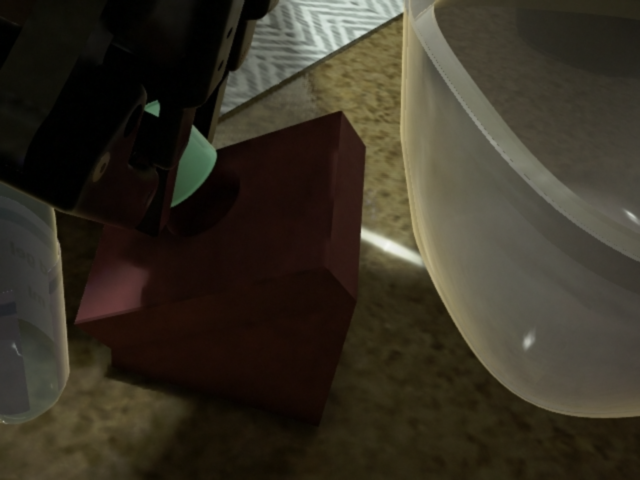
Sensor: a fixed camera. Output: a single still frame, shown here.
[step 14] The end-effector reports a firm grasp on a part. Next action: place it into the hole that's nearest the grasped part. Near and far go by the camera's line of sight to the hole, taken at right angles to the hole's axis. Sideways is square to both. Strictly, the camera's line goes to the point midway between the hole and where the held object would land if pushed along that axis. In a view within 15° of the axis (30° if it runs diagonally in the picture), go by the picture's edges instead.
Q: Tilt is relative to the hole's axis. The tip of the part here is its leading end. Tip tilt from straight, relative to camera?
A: 13° toward the camera.
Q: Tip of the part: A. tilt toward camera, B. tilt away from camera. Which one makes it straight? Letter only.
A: B
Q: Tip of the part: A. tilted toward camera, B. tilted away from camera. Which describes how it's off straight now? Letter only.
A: A
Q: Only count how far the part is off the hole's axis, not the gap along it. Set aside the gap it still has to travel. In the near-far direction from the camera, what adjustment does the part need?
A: Move it nearer the camera.
